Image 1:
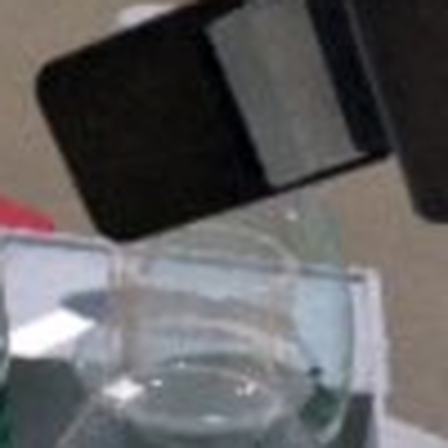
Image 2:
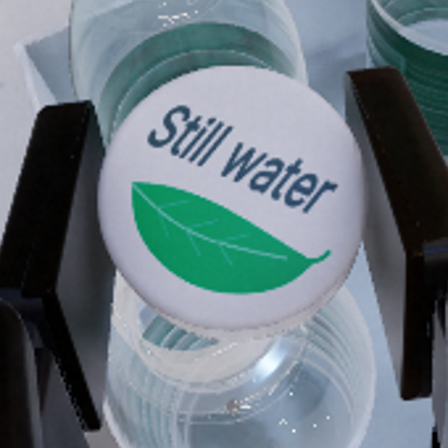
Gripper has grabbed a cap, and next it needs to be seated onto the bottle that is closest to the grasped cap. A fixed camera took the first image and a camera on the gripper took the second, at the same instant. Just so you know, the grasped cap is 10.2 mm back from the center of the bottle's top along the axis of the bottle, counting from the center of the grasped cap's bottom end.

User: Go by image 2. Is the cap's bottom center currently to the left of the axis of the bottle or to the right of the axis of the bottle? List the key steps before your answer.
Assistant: Bottom at (237, 217), bottle at (186, 276)
Gap along the axis ≈ 10.2 mm
Pushed straight on, it lands at (245, 244)
Its miss has a component of 66.6 px to the right
Scale that way ≈ 6.98 px/mm
Offset = 66.6 / 6.98 = 9.5 mm
Final answer: right
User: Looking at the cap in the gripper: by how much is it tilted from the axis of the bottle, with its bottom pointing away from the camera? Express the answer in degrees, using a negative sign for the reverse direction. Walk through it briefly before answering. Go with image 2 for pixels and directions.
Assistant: If it were straight, the cap would be seen about 23° from end-on
It's seen about 12° from end-on
Its tail end leans 23 - 12 = 11° nearer to the camera, so its bottom points further from the camera
Final answer: 11
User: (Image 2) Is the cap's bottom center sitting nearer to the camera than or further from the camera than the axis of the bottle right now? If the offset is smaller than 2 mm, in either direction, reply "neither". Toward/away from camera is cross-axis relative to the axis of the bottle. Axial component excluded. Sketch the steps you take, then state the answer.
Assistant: Image 2: bottom at (237, 217), bottle at (186, 276)
Image 1: bottom at (207, 158), bottle at (204, 255)
Let g be the gap along the axis, d the offset away from image 2's camera, and s the offset to the right in image 2
s ≈ 9.5 mm
In image 2 it looks 3.7 mm out along the axis: 0.35 g + 0.93 d - 0.11 s = 3.7
In image 1 it looks 13.1 mm out along the axis: 0.92 g + 0.03 d + 0.39 s = 13.1
Solving: g = 10.2 mm, d = 1.3 mm
Final answer: neither
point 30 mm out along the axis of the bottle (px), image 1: (222, 20)
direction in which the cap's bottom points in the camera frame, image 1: [-0.30, 0.80, 0.52]
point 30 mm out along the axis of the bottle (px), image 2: (141, 190)
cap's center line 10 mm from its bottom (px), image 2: (233, 201)
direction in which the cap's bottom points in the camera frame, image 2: [0.13, 0.22, 0.97]
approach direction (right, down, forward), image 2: [0.18, 0.40, 0.90]
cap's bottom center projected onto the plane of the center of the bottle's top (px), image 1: (202, 228)
